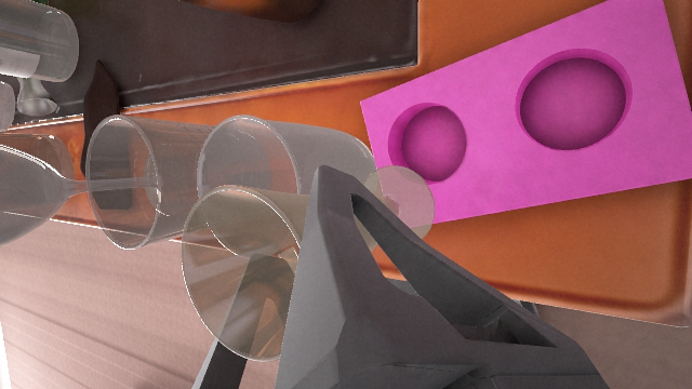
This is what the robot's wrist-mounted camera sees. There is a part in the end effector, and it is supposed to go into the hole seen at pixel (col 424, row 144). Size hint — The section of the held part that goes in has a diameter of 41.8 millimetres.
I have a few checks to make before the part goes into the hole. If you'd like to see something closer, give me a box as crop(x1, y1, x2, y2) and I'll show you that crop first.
crop(170, 10, 520, 360)
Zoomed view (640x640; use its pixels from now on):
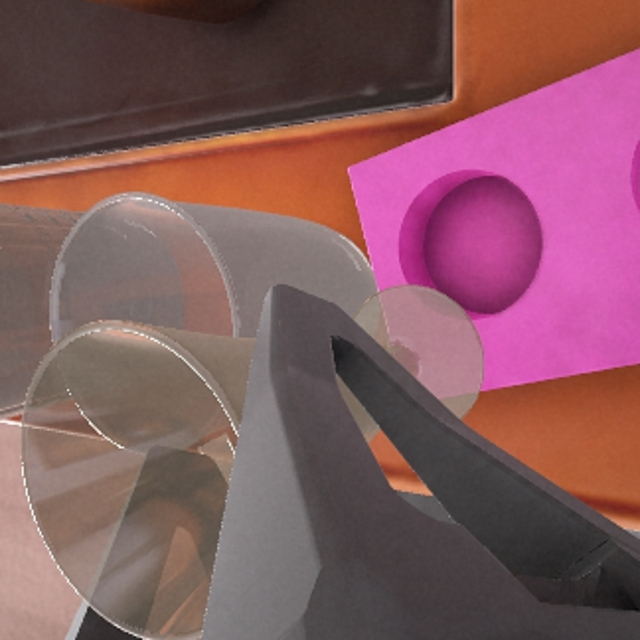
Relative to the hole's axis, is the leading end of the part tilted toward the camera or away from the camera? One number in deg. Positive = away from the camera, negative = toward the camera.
0
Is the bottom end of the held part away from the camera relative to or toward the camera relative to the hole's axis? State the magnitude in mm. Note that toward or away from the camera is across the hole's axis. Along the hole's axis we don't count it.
Away, 15.0 mm
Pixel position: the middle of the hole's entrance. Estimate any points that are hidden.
(466, 245)
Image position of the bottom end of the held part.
(411, 360)
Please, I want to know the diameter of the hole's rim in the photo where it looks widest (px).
151 px
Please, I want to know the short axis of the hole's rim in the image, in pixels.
143 px
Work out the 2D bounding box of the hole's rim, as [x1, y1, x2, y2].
[398, 169, 542, 320]
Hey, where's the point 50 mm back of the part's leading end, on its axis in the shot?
(316, 395)
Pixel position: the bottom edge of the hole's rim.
(480, 319)
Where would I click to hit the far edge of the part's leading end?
(347, 370)
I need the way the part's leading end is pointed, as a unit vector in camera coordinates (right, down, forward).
[0.52, -0.12, 0.85]
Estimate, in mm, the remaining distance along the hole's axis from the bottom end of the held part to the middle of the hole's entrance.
18.9 mm
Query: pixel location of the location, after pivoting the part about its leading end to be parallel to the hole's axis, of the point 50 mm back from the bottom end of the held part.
(317, 394)
